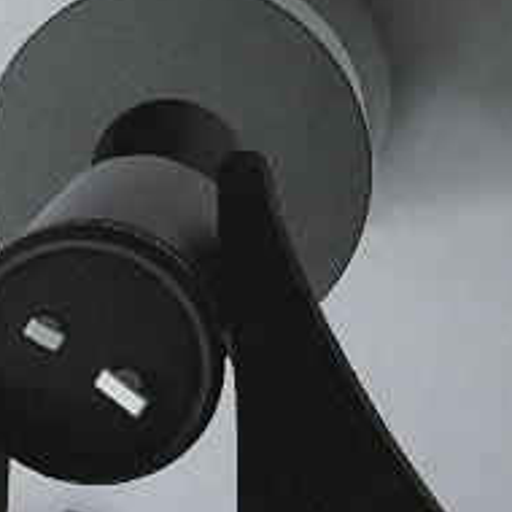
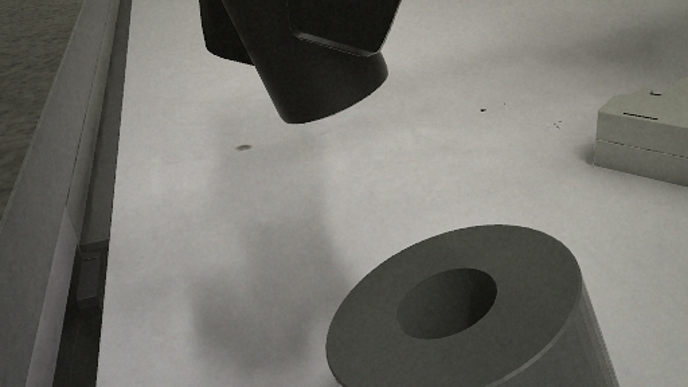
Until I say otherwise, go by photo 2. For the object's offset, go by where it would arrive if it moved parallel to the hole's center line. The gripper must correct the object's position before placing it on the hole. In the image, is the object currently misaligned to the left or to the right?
To the left
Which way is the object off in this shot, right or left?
It's off to the left.
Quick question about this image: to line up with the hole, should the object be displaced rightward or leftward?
It should be displaced rightward.
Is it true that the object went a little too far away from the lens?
Yes
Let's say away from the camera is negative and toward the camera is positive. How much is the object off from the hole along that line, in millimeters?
-3 mm
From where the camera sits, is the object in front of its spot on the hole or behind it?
behind
